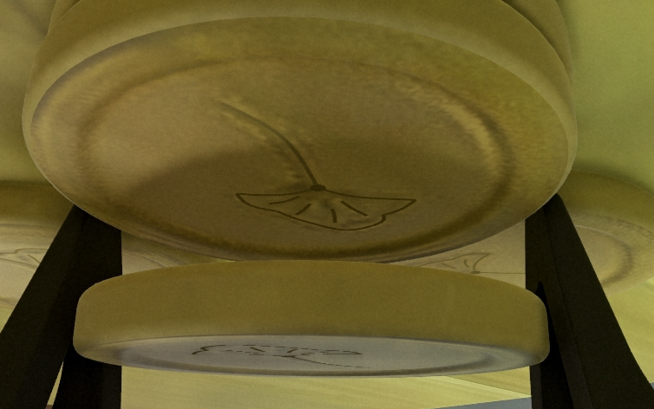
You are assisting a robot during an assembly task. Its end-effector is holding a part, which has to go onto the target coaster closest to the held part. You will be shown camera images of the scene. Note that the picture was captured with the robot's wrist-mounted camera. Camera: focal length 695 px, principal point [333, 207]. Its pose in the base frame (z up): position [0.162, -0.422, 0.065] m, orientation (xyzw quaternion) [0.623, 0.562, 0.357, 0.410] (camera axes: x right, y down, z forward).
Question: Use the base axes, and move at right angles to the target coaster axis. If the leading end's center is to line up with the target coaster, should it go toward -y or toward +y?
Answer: +y
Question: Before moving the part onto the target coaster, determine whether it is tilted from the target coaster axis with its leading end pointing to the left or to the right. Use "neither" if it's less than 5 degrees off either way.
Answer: neither
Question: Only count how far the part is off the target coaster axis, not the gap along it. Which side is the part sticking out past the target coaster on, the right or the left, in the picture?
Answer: right
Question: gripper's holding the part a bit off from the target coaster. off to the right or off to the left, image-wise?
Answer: to the right
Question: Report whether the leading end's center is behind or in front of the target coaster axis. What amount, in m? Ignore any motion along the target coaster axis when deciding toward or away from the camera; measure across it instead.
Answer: behind, 0.026 m
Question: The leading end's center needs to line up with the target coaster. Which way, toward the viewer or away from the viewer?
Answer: toward
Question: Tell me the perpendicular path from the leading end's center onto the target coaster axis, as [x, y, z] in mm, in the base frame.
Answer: [-26.2, 1.6, 0.0]
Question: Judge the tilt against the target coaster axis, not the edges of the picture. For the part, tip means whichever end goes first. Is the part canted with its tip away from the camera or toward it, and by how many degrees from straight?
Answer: Tip toward the camera, 6°
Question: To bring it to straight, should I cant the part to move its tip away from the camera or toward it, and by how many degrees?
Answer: Tip away from the camera, 6°
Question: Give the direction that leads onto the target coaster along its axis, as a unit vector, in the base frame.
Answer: [0.00, 0.00, -1.00]
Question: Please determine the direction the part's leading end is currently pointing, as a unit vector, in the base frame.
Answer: [-0.11, 0.01, -0.99]
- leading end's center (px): [314, 310]
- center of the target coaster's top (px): [302, 183]
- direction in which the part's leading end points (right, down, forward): [0.01, -0.95, 0.30]
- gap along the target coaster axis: 0.012 m
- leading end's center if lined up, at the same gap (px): [300, 260]
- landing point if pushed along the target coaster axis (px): [315, 246]
